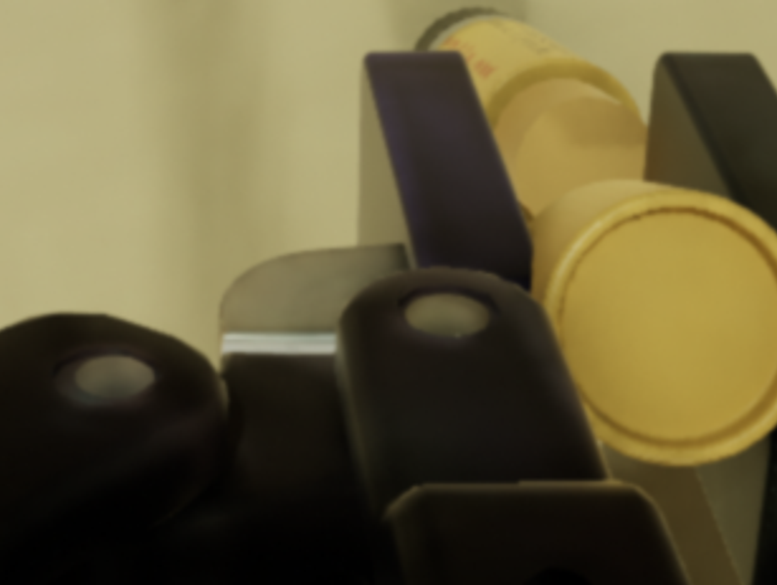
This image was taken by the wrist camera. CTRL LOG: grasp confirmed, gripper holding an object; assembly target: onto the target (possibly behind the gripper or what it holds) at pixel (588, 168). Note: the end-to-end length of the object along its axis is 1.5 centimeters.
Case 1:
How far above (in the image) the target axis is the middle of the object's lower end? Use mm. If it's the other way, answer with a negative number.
-2
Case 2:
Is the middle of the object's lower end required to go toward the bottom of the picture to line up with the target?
No
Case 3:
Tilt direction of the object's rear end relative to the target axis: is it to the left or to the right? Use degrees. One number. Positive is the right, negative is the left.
0.3
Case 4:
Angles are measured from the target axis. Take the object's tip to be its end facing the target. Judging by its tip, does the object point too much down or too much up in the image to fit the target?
down
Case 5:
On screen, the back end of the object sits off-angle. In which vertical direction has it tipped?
Up
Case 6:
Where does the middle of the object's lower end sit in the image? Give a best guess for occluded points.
(622, 303)
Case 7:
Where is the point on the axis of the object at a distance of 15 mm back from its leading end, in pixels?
(678, 327)
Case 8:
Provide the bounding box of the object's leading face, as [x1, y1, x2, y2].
[499, 179, 745, 427]
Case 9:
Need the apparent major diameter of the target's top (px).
145 px
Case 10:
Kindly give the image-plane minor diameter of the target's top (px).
140 px
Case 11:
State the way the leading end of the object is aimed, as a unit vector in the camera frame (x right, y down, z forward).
[-0.01, 0.05, 1.00]
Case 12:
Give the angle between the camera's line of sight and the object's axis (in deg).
12.7 deg
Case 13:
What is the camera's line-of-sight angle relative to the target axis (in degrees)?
13.8 deg
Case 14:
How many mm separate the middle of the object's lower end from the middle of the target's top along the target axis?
Unclear when looking along the axis: about 29 to 49 mm. A side view would help.
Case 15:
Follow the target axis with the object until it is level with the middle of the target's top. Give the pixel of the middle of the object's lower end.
(516, 191)
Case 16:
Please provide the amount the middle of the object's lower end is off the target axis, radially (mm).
6 mm
